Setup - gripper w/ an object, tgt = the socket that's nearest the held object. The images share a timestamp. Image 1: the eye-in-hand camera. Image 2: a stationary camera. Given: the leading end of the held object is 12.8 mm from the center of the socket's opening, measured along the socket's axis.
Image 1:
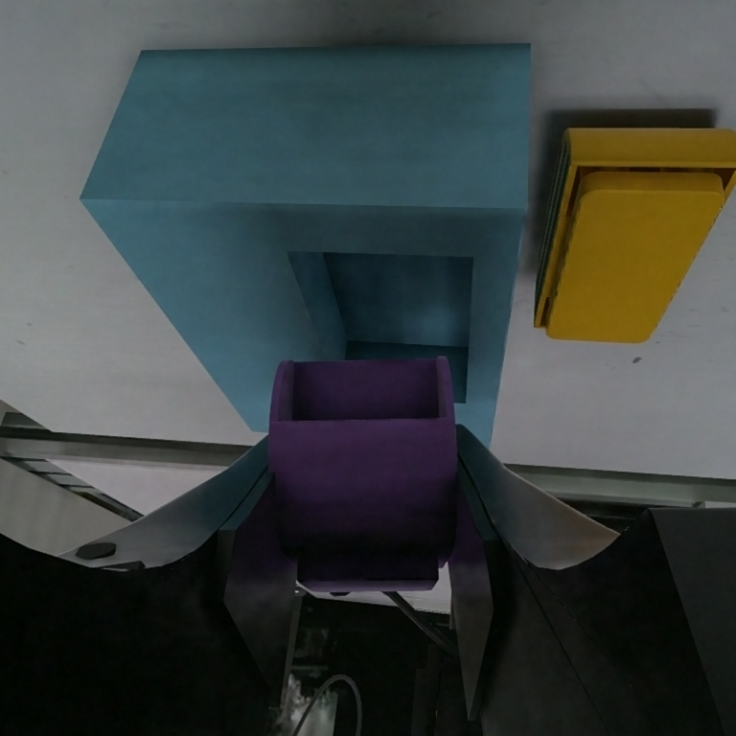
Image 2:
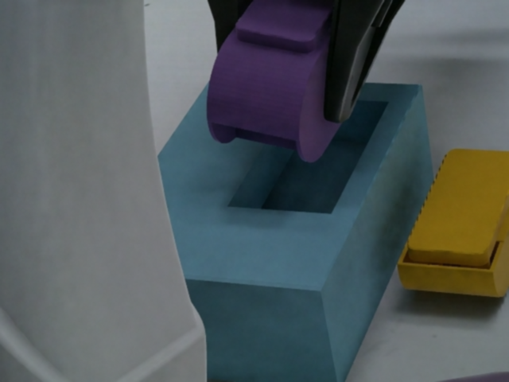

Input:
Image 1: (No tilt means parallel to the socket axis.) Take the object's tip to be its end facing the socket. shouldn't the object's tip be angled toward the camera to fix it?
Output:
no
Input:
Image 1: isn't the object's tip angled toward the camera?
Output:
yes
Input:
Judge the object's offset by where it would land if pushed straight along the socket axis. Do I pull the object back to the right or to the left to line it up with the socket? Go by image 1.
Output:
right
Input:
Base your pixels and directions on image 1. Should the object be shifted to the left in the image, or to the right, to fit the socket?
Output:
It should be shifted to the right.
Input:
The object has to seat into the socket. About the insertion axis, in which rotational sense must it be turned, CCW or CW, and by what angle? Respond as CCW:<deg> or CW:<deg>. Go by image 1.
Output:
CCW:4
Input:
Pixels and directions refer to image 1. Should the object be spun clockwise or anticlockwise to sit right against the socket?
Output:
anticlockwise
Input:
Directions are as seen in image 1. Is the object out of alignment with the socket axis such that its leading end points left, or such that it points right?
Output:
Left
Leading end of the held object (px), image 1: [367, 387]
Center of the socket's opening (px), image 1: [391, 340]
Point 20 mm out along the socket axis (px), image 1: [381, 419]
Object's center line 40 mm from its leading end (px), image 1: [369, 571]
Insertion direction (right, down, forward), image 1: [0.13, -0.89, 0.44]
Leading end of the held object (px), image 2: [294, 118]
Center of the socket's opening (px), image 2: [310, 152]
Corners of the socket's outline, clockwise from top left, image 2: [292, 97], [389, 101], [331, 213], [227, 206]
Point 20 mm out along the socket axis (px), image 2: [302, 102]
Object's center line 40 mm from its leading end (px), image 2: [287, 19]
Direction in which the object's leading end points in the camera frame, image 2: [0.07, 0.76, 0.65]
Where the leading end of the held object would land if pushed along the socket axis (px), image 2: [300, 150]
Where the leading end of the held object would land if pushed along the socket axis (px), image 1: [374, 338]
